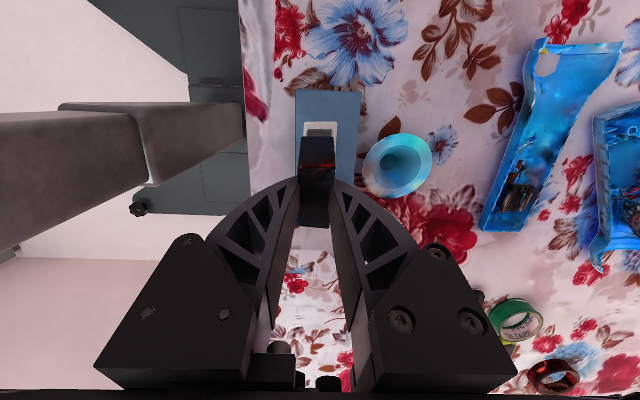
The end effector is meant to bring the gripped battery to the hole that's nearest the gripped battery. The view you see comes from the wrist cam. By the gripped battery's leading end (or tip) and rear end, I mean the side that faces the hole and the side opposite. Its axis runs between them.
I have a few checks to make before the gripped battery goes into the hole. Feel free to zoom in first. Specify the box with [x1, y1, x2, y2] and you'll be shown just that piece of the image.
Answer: [210, 60, 380, 230]
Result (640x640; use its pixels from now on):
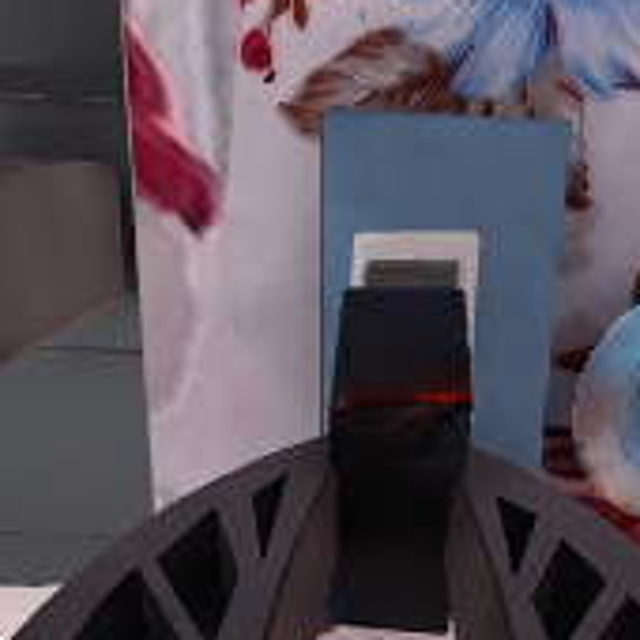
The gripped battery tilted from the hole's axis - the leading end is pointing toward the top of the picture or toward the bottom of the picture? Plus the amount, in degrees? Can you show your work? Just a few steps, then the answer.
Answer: Leading end at x=393, y=412
20 mm back along its center line: x=391, y=501
If it were straight, that would be at x=394, y=452
The difference has a component of 52.5 px toward the bottom of the picture
At about 7.12 px/mm, that's 52.5 / 7.12 = 7.4 mm
Its rear end leans asin(7.4 / 20) = 22° that way, so its leading end points toward the top of the picture
So: Up, 22°
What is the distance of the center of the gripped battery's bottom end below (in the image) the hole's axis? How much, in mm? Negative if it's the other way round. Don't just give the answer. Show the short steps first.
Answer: Leading end at x=393, y=412, hole at x=405, y=379
Gap along the axis ≈ 40.3 mm
Pushed straight in, it lands at x=393, y=357
Its miss has a component of 22.1 px toward the top of the picture
Scale that way ≈ 5.13 px/mm
Offset = 22.1 / 5.13 = 4.3 mm
So: -4.3
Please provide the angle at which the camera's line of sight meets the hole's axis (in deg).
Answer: 13°
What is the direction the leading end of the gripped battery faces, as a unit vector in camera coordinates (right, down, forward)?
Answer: [0.00, -0.69, 0.72]
